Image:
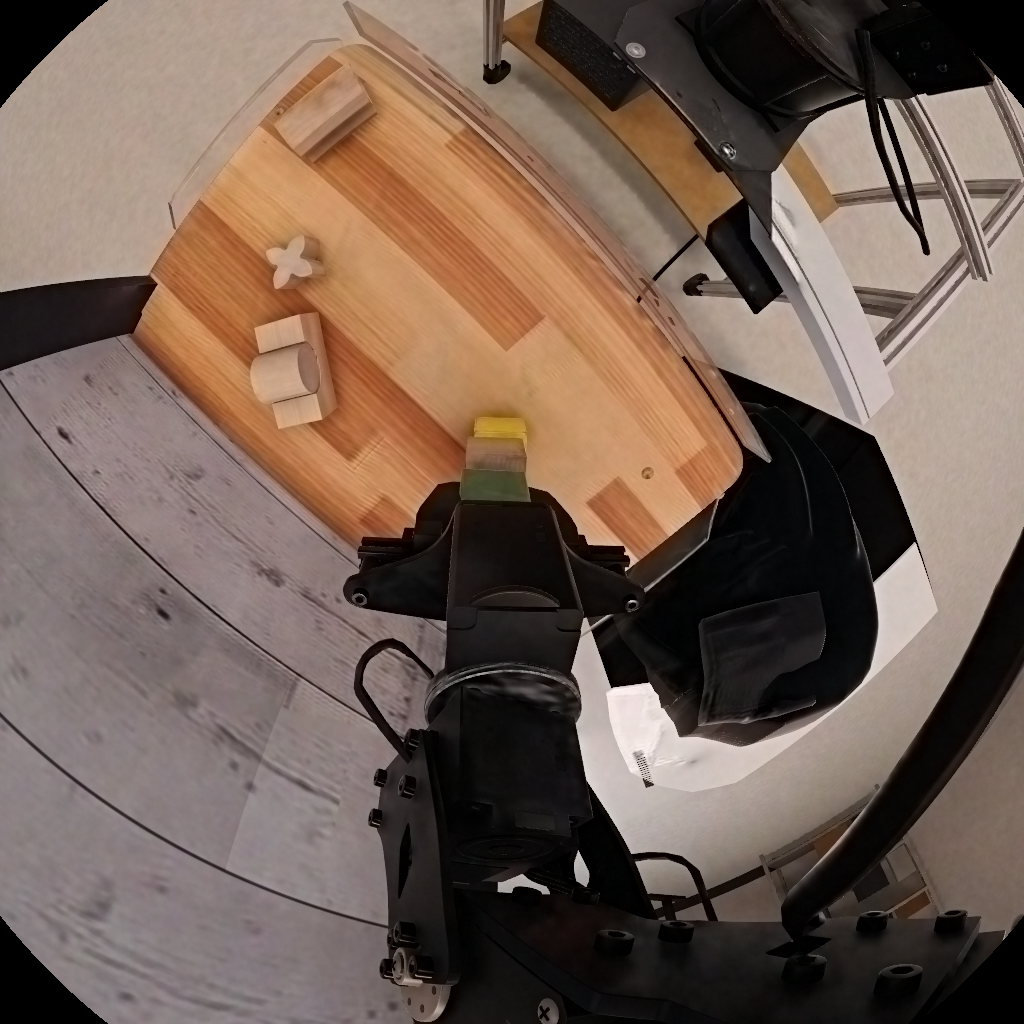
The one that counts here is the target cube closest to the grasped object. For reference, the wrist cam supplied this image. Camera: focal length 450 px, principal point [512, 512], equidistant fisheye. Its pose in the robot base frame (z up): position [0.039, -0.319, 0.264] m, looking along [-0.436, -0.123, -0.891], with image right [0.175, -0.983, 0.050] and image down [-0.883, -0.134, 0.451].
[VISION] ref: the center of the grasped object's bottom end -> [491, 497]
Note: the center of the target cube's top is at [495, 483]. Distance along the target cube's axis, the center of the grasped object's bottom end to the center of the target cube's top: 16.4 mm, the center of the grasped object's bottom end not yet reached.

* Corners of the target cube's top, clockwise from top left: [465, 454], [527, 456], [523, 510], [464, 508]
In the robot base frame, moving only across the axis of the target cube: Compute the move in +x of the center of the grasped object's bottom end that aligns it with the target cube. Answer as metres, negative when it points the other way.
+0.0003
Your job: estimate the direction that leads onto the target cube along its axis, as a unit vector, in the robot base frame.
[0.00, 0.00, -1.00]
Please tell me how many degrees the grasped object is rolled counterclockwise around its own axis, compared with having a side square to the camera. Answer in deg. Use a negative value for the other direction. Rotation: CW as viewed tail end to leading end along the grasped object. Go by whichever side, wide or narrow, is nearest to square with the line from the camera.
-6
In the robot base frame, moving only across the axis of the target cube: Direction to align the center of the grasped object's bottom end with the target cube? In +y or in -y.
-y
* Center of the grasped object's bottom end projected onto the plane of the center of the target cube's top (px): [491, 483]
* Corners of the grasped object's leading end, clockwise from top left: [461, 467], [525, 470], [519, 524], [459, 522]
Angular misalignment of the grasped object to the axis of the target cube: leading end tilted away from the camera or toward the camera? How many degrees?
Toward, 5°
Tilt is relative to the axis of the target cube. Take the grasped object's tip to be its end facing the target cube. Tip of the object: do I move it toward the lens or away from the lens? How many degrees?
Away from the lens, 5°
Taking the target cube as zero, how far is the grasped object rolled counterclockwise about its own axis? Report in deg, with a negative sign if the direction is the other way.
-1
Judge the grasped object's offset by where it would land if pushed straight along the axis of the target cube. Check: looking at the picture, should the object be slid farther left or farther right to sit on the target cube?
Farther right
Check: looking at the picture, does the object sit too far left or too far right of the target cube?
Too far left
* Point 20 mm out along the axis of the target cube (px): [495, 500]
